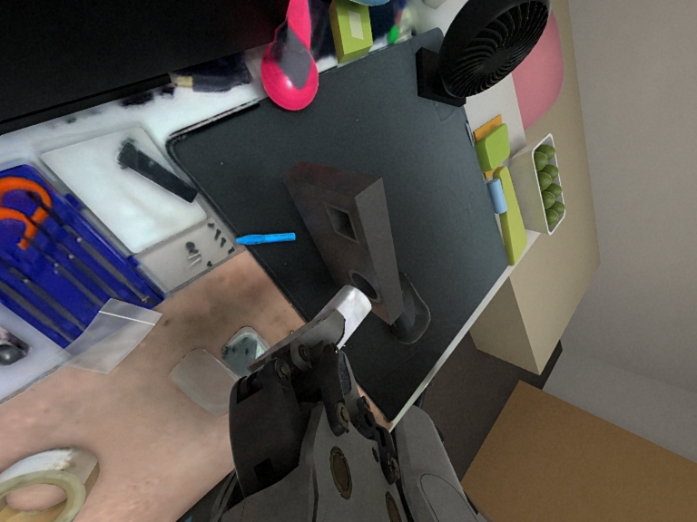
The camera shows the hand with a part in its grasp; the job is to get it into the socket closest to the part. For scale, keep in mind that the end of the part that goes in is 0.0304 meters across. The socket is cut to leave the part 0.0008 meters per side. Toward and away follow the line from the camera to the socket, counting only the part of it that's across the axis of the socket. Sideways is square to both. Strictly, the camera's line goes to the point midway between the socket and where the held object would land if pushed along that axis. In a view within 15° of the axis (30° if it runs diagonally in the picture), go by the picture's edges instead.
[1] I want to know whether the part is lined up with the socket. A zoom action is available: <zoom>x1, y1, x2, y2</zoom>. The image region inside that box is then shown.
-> <zoom>300, 240, 400, 340</zoom>
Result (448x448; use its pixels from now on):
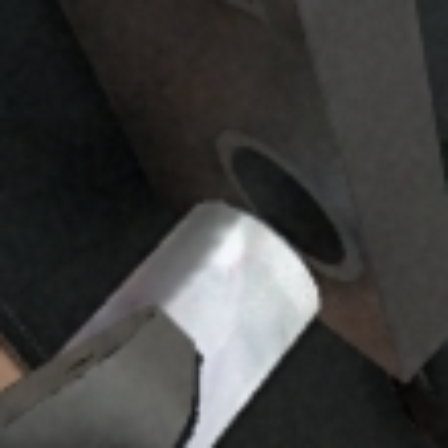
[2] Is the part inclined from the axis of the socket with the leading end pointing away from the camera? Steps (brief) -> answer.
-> If it were straight, the part would be seen about 74° from end-on
It's seen about 67° from end-on
Its rear end leans 74 - 67 = 7° towards the camera, so its leading end points away from the camera
=> Yes
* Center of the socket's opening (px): (285, 206)
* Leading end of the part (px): (260, 250)
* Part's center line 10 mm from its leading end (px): (228, 287)
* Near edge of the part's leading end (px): (282, 229)
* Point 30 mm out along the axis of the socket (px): (179, 309)
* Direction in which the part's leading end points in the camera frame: [0.63, -0.62, 0.47]
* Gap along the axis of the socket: 11.4 mm
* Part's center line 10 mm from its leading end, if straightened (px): (224, 285)
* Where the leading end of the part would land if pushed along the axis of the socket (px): (300, 212)
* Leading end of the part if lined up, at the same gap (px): (246, 244)
